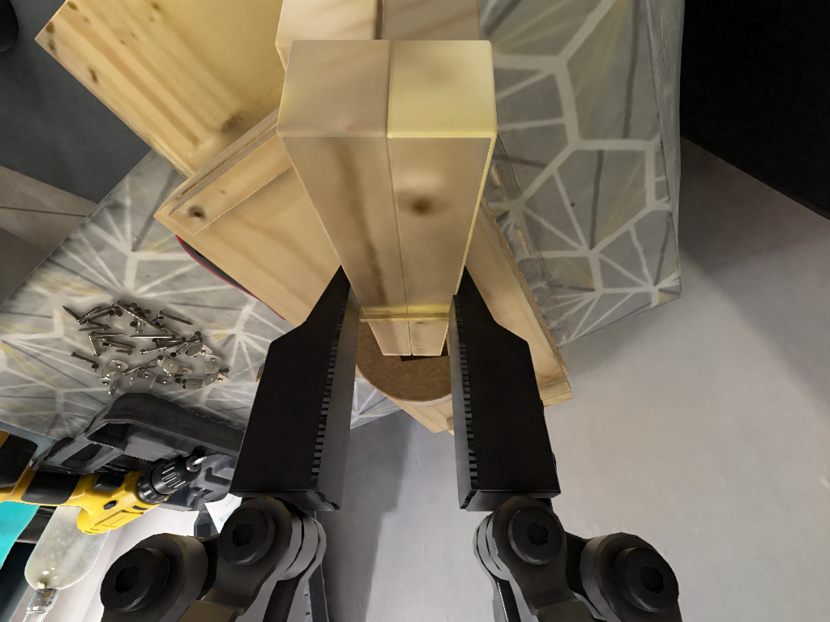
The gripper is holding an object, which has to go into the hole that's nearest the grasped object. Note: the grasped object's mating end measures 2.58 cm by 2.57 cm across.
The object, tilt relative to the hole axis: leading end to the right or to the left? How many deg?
4° left
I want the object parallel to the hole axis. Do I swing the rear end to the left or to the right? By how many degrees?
4° left
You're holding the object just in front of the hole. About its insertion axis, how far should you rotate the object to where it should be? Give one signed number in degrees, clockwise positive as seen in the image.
-7°
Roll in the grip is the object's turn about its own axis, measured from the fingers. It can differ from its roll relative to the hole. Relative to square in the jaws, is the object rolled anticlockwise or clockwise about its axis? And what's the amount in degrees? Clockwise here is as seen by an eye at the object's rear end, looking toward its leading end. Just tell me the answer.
1° clockwise
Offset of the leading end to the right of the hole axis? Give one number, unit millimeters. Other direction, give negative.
-3
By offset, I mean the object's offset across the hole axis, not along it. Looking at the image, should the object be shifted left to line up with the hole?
No
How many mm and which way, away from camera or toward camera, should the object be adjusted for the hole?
1 mm away from the camera.
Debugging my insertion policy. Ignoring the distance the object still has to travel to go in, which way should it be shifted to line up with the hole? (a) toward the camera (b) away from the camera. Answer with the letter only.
b
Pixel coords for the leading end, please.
(409,325)
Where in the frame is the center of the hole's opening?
(417,329)
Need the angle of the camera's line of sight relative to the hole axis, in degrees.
15
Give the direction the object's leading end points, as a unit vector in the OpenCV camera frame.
[0.01, 0.32, 0.95]
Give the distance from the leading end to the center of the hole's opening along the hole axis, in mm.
16
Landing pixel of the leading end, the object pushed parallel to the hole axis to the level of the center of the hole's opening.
(412,334)
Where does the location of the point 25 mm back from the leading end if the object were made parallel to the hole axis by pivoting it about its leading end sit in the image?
(402,305)
